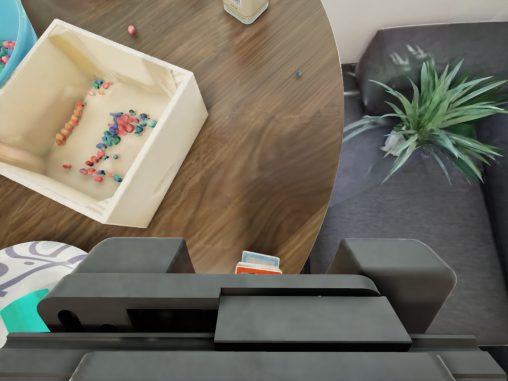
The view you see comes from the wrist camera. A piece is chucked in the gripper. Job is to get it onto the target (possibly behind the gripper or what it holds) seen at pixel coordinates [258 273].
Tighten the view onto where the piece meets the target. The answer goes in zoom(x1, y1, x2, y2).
zoom(170, 230, 290, 350)
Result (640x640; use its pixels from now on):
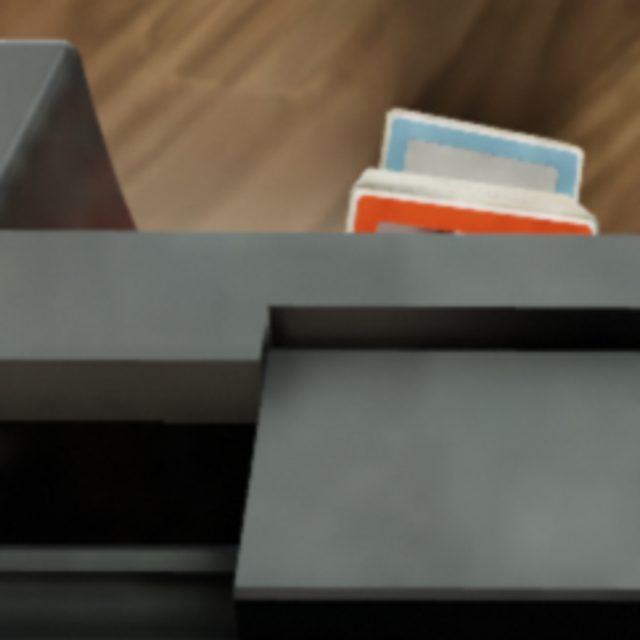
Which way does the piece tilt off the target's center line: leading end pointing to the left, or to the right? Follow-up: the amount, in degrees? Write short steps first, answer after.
Leading end at [455, 292]
10 mm back along its center line: [456, 309]
If it were straight, that would be at [455, 307]
The difference has a component of 0.8 px to the right
At about 7.67 px/mm, that's 0.8 / 7.67 = 0.1 mm
Its back end leans asin(0.1 / 10) = 1° that way, so its leading end points to the left
=> Left, 1 degree
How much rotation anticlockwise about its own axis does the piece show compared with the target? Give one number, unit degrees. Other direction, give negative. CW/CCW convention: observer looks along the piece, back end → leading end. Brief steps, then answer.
Across its leading end, its midline runs from [349, 279] to [561, 306]
Matched to the target, that would run from [350, 273] to [560, 312]
So it's rolled about 3° anticlockwise
=> +3
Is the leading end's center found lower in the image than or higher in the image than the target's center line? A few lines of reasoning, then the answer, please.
Leading end at [455, 292], target at [472, 230]
Gap along the axis ≈ 7.0 mm
Pushed straight on, it lands at [455, 283]
Its miss has a component of 52.5 px toward the bottom of the picture
Scale that way ≈ 7.32 px/mm
Offset = 52.5 / 7.32 = 7.2 mm
=> Lower
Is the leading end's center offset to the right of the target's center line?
No
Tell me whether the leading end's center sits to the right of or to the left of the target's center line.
Left
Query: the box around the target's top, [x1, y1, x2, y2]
[357, 115, 584, 350]
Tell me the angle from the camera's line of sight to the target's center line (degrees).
8 degrees
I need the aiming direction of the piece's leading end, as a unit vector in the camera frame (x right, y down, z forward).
[0.00, 0.19, 0.98]
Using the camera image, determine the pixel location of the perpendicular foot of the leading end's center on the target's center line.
[473, 237]
